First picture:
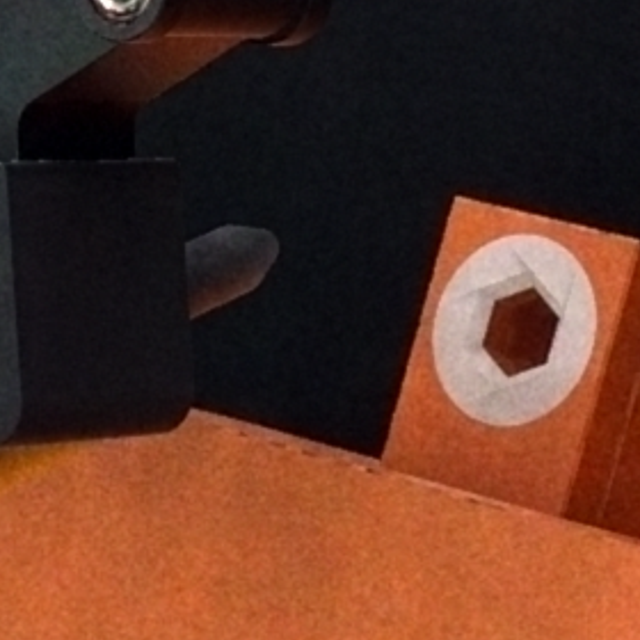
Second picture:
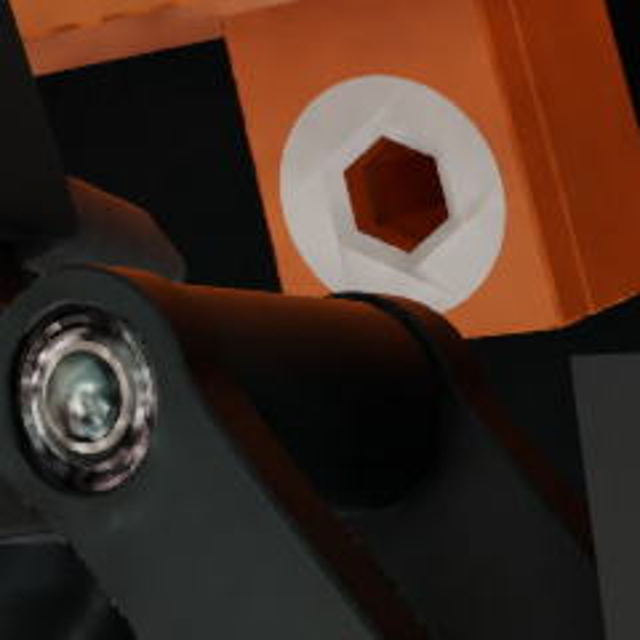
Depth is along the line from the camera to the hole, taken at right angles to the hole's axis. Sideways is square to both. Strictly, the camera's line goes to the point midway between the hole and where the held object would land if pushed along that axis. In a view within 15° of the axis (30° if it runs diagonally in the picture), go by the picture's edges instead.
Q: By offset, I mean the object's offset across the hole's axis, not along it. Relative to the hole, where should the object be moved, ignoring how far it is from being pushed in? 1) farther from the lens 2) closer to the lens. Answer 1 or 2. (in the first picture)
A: 2
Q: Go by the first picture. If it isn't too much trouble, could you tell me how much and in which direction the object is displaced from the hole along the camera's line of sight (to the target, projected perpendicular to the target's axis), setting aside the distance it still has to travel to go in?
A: 1.8 mm away from the camera
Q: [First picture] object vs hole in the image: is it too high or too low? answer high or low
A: high
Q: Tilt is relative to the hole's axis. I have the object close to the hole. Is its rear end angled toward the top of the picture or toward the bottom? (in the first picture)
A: Bottom
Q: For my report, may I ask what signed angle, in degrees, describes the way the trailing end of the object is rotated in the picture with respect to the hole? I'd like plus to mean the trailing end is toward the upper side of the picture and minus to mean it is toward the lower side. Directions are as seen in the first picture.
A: -24.4°
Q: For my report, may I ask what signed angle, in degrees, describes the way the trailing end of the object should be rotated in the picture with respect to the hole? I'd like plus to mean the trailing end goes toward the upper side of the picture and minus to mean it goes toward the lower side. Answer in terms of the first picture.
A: +24.4°
